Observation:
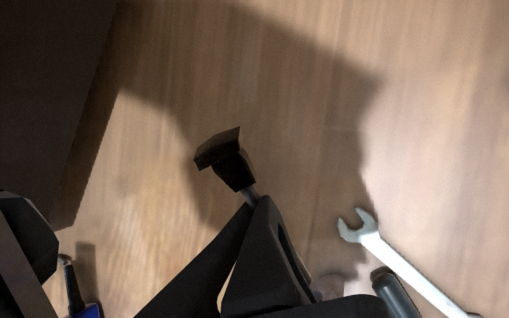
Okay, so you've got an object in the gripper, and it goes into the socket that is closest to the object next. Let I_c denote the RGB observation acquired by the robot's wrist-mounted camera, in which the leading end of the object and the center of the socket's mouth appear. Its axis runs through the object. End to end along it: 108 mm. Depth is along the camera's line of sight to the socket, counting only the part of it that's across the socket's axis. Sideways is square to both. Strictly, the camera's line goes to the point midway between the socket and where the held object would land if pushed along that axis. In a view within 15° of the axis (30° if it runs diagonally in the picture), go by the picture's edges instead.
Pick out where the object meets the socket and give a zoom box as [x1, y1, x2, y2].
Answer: [260, 218, 360, 318]
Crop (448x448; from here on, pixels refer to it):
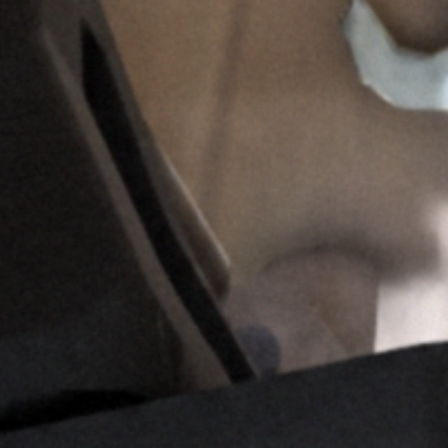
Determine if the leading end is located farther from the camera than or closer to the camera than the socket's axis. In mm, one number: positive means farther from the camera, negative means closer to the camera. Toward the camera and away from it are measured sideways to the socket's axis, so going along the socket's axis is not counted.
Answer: -2
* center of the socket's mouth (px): [248, 356]
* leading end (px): [220, 297]
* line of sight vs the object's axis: 37°
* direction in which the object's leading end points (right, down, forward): [0.45, 0.74, 0.50]
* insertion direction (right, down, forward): [0.46, 0.71, 0.53]
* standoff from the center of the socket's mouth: 17 mm
